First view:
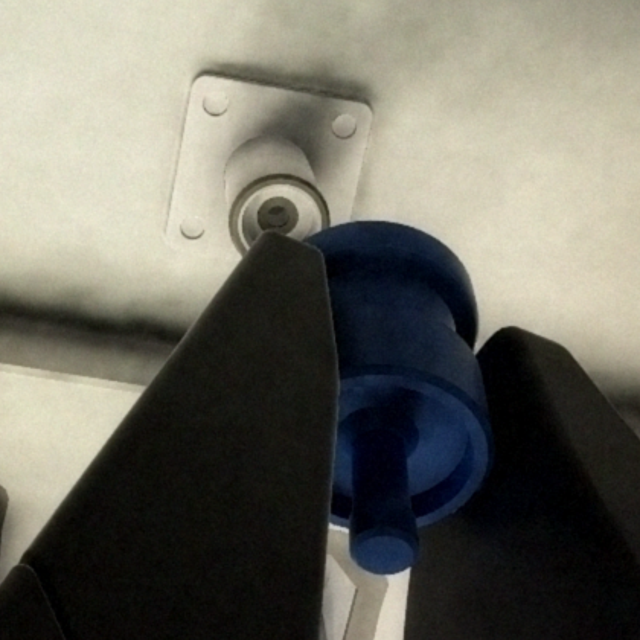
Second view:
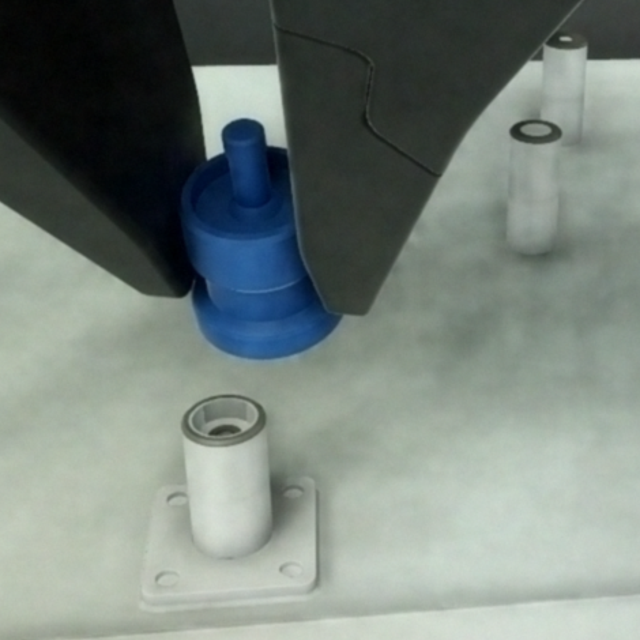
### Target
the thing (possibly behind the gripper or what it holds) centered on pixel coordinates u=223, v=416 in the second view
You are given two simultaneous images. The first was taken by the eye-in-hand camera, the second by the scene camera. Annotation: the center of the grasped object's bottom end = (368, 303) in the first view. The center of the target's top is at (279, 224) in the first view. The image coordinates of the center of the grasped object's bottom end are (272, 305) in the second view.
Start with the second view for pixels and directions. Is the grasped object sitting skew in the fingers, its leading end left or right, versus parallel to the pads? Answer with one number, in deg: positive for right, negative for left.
1
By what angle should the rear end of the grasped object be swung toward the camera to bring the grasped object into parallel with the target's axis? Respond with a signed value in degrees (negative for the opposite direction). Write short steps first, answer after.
If it were straight, the grasped object would be seen about 59° from end-on
It's seen about 43° from end-on
Its rear end leans 59 - 43 = 16° toward the camera, so its leading end points away from the camera
So: -16
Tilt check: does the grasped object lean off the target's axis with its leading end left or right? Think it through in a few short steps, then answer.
Leading end at (272, 305)
20 mm back along its center line: (245, 149)
If it were straight, that would be at (260, 116)
The difference has a component of 18.2 px left
At about 11.54 px/mm, that's 18.2 / 11.54 = 1.6 mm
Its rear end leans asin(1.6 / 20) = 5° that way, so its leading end points right
So: Right
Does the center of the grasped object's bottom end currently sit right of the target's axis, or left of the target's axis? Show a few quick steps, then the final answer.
Leading end at (272, 305), target at (223, 416)
Gap along the axis ≈ 13.3 mm
Pushed straight on, it lands at (278, 418)
Its miss has a component of 55.0 px right
Scale that way ≈ 10.12 px/mm
Offset = 55.0 / 10.12 = 5.4 mm
So: Right
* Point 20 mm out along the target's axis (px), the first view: (304, 318)
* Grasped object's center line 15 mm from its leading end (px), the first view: (378, 456)
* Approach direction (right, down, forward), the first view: [-0.02, -0.29, 0.96]
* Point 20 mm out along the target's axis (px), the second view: (209, 244)
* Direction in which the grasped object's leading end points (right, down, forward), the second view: [-0.02, 0.73, 0.68]
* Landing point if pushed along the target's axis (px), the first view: (343, 243)
